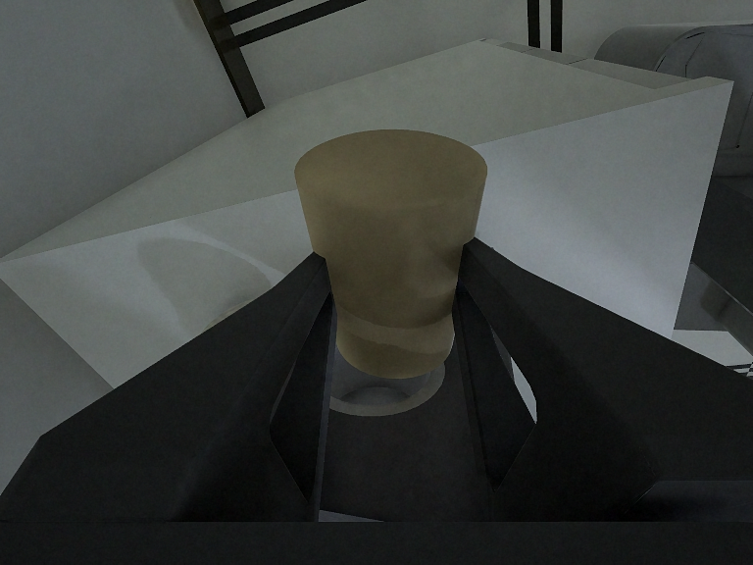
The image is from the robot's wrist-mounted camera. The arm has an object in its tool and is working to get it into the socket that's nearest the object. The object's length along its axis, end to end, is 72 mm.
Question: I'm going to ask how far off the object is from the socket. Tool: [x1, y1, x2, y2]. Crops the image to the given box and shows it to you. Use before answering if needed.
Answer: [150, 50, 530, 430]
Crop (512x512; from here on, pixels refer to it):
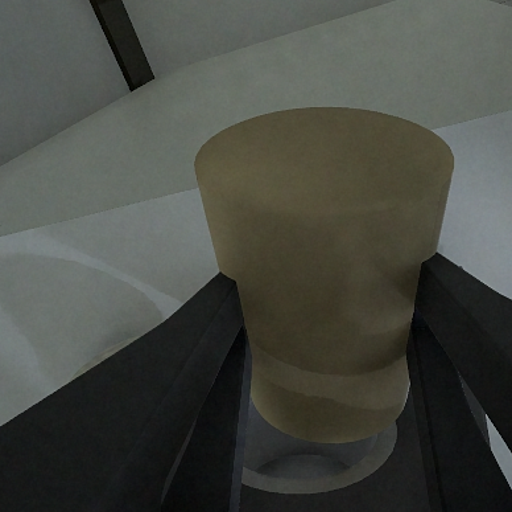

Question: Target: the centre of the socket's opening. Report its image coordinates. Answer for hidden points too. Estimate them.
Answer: (297, 425)

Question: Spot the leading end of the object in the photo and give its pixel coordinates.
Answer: (328, 388)

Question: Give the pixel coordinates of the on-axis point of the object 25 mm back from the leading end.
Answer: (327, 330)

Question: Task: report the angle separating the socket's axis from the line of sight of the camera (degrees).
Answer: 42

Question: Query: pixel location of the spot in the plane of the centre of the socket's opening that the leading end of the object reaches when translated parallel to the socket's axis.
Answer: (328, 413)

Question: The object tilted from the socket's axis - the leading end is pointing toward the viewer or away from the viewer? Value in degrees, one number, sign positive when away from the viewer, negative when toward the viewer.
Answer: 13

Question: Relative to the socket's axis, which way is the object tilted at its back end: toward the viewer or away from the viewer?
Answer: toward

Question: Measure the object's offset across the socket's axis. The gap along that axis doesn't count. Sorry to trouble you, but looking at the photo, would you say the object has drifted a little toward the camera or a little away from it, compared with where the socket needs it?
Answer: away

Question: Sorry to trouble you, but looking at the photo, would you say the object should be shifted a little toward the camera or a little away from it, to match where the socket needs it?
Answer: toward

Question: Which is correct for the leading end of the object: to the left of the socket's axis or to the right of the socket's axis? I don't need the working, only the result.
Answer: right
